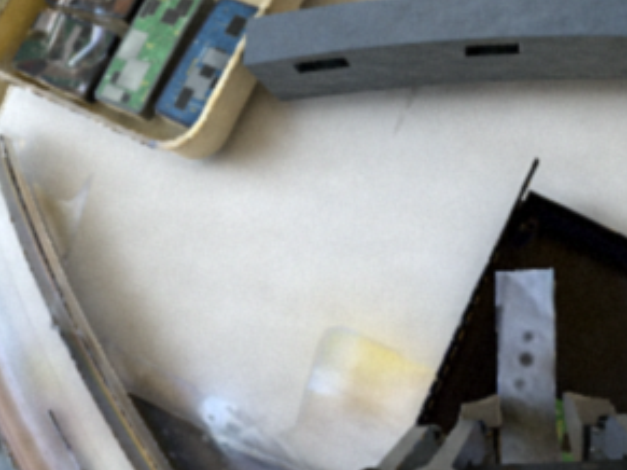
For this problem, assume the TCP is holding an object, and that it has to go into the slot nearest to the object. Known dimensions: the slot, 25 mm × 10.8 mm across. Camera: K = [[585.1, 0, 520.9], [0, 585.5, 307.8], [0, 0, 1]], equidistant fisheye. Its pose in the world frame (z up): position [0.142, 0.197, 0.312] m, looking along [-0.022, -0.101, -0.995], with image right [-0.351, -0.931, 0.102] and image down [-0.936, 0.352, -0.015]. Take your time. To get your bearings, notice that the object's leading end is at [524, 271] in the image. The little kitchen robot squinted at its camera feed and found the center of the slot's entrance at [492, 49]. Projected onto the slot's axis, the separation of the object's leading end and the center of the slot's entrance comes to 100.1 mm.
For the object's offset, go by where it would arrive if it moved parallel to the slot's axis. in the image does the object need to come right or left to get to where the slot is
left

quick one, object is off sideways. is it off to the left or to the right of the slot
to the right

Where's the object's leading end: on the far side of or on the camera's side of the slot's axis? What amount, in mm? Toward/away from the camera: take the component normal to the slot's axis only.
Hard to tell from this view: somewhere between 11 mm to the camera's side and 1 mm to the camera's side. A closer look or another angle would help.

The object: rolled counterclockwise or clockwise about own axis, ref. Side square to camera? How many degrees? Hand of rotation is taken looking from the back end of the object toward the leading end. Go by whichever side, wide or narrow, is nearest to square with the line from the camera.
clockwise, 3°

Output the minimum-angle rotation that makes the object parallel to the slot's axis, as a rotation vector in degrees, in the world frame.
[-2, -5, 1]

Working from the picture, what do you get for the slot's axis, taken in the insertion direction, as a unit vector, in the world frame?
[0.95, -0.30, 0.00]

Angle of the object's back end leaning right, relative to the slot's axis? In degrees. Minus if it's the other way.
-1

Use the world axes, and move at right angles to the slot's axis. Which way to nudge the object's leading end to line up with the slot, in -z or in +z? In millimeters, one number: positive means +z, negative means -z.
-7

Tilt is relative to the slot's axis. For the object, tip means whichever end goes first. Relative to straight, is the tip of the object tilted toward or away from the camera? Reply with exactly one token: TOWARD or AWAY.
AWAY

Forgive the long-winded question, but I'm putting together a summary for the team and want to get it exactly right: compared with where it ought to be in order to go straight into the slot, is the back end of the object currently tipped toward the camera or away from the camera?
Toward

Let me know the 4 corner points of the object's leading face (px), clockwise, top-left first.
[496, 270], [554, 268], [552, 272], [496, 274]

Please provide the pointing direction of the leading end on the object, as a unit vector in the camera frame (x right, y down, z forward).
[-0.05, -0.99, 0.11]

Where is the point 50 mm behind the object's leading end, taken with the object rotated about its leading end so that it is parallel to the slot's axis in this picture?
[532, 395]

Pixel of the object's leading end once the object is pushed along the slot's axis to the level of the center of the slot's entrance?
[511, 42]
